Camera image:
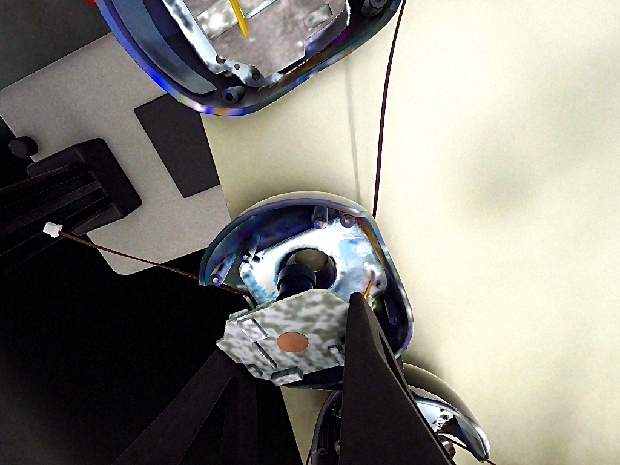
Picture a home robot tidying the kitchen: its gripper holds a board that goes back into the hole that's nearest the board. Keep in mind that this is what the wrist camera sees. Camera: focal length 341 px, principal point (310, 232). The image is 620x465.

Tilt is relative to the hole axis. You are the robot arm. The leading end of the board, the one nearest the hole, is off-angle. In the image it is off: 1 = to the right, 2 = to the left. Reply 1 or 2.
2
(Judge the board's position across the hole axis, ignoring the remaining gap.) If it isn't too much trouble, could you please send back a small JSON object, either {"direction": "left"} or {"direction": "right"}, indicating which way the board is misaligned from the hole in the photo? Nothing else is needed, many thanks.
{"direction": "left"}
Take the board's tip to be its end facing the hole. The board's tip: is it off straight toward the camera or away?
Toward, by 10°.
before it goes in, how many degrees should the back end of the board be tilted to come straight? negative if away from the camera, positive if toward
+10°
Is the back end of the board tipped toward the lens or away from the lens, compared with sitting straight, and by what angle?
Away from the lens, 10°
